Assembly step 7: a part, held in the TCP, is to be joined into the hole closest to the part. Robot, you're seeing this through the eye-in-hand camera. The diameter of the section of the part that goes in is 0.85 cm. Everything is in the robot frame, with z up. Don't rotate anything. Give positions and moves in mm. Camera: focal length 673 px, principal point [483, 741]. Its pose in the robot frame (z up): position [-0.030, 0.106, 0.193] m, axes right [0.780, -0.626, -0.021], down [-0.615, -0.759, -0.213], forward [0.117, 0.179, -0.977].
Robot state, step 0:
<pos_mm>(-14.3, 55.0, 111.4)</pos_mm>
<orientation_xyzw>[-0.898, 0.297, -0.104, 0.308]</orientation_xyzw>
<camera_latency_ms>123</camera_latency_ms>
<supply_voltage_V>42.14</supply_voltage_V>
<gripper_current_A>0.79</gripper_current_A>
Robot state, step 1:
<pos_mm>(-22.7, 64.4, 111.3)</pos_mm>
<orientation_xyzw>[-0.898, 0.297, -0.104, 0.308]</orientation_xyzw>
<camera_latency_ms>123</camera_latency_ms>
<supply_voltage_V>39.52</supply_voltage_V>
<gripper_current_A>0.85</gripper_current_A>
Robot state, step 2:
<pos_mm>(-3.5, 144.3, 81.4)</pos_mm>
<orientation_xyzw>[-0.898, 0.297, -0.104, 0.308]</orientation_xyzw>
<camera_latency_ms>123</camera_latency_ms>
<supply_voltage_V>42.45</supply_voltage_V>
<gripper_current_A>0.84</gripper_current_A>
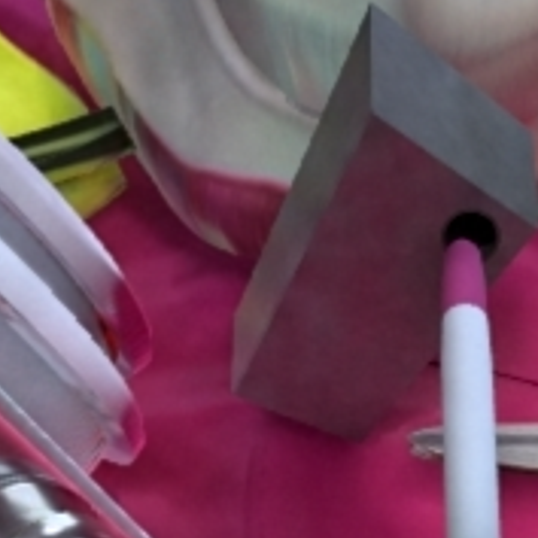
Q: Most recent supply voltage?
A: 42.45 V
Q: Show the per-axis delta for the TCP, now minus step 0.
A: (10.8, 89.3, -30.0)
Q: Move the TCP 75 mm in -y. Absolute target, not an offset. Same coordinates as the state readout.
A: (-3.5, 69.3, 81.4)
